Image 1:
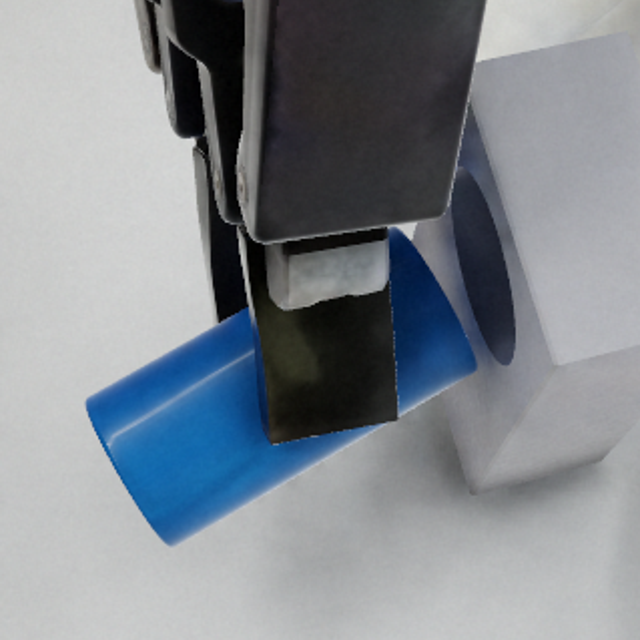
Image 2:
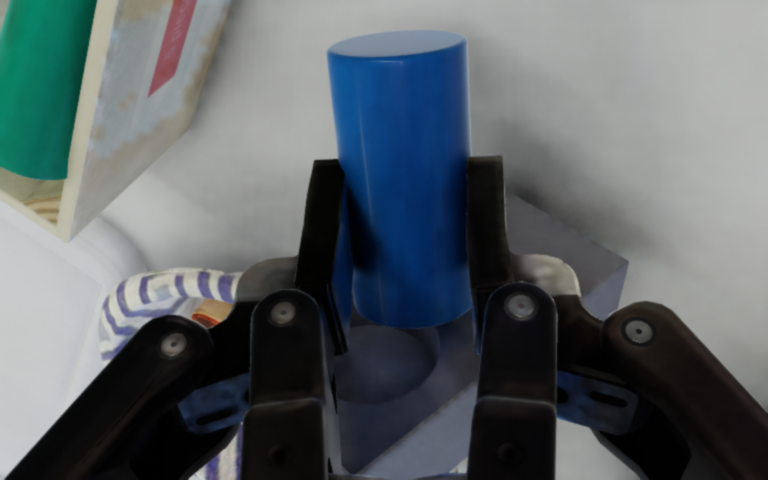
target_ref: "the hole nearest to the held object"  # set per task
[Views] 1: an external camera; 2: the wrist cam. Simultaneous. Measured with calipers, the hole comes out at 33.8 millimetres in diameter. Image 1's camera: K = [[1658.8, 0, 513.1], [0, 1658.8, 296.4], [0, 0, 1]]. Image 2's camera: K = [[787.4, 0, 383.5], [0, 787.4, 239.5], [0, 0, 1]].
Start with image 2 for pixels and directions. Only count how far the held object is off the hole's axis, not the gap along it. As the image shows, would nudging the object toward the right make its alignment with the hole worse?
Yes

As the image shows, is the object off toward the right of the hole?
Yes

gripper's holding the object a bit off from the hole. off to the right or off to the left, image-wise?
to the right

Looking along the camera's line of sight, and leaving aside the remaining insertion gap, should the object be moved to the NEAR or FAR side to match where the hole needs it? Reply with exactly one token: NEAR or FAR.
NEAR

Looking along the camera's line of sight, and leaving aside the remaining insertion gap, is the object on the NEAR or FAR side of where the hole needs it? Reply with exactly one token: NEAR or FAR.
FAR

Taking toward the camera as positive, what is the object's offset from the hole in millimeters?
-8.9 mm

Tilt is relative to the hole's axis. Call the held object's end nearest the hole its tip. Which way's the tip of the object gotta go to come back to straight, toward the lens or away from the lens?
Away

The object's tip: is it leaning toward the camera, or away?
toward

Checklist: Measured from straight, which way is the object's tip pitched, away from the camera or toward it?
The tip is pitched 16° toward the camera.

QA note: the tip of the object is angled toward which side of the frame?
Right

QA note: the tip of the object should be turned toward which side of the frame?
Left

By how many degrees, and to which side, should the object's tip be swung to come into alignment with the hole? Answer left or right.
3 degrees, left
